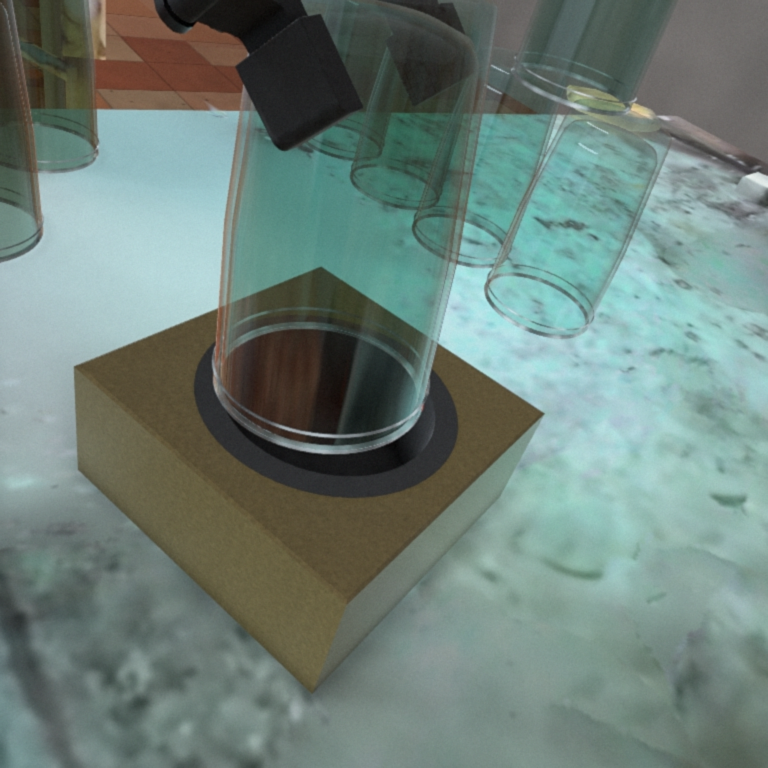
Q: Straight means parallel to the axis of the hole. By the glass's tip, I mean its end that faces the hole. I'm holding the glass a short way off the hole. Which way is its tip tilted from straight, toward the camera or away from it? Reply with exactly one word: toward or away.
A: toward
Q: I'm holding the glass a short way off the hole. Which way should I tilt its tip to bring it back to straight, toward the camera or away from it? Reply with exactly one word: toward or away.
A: away
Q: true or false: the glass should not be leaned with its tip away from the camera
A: false
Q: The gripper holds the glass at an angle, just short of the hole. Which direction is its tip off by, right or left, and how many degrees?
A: Right, 4 degrees
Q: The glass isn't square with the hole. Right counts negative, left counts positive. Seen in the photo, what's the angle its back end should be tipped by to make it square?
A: -4°
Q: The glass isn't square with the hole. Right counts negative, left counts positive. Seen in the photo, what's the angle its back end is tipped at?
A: 4°
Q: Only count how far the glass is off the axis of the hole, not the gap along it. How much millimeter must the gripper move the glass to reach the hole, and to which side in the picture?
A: 4.0 mm to the right
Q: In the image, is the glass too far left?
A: Yes
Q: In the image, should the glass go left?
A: No
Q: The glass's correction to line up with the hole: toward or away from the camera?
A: Away
